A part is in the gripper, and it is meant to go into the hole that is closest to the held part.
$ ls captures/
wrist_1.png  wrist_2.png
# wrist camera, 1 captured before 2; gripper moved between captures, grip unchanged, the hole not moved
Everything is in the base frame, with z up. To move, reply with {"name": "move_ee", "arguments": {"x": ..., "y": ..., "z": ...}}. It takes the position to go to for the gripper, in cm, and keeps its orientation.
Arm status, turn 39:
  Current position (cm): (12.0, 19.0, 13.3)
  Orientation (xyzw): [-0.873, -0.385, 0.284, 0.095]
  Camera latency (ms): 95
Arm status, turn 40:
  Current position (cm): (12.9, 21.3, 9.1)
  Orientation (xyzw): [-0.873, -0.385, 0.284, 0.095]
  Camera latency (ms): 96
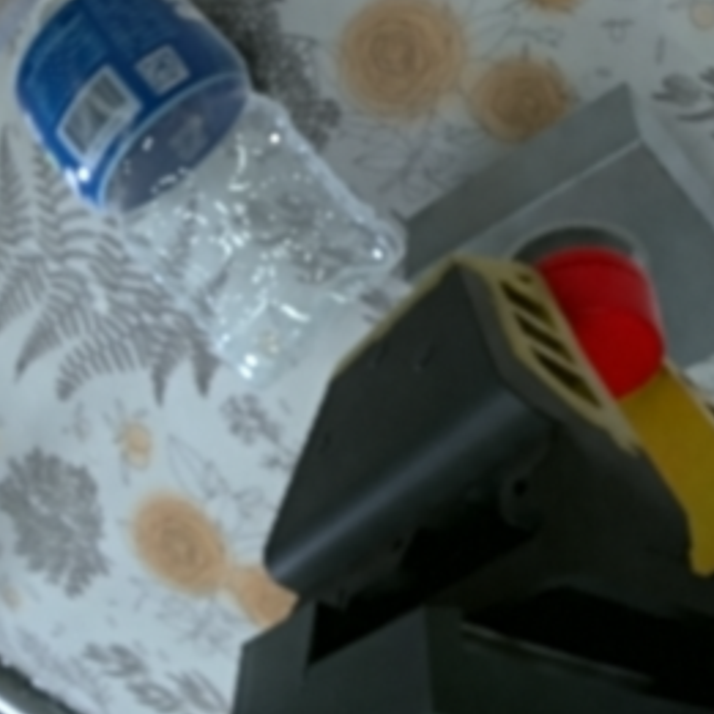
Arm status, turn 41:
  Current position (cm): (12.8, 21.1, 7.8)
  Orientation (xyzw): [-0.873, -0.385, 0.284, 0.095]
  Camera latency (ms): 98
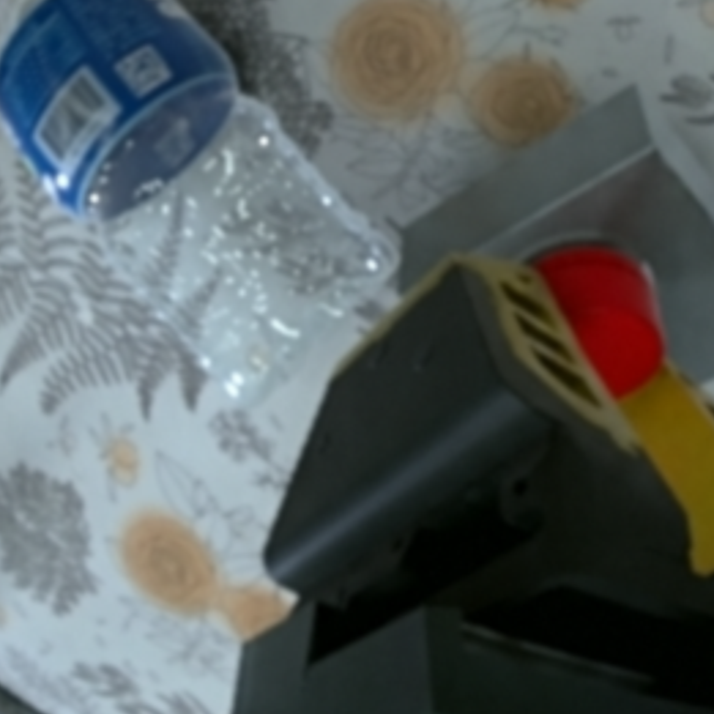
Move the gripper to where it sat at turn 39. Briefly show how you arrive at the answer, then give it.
Now at (12.8, 21.1, 7.8)
Move by (-0.8, -2.1, 5.5)
x: 12.8 - 0.8 = 12.0
y: 21.1 - 2.1 = 19.0
z: 7.8 + 5.5 = 13.3
=> {"name": "move_ee", "arguments": {"x": 12.0, "y": 19.0, "z": 13.3}}
